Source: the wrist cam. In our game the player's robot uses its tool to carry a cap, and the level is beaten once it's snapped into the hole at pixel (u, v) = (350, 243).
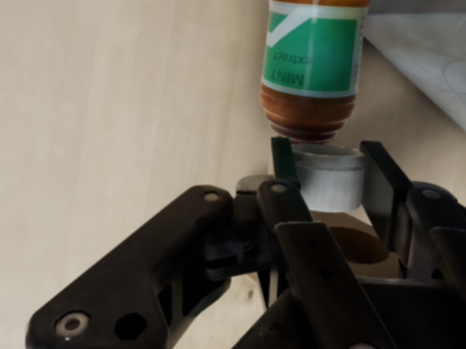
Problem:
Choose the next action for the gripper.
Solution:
Tilt the cap's rear end 4° right and 7° toward the camera, pivoting on its leading end. Move the cap 13 mm right and 20 mm away from the camera. Then slide it straight in.
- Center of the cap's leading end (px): (321, 202)
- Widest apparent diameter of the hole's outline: 78 px
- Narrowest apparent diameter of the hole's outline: 33 px
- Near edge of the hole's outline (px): (350, 262)
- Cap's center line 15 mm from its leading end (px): (323, 162)
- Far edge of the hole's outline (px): (351, 228)
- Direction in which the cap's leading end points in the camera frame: [-0.05, 1.00, -0.03]
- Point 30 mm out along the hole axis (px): (358, 173)
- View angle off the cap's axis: 76°
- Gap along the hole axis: 23 mm
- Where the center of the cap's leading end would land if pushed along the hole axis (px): (315, 260)
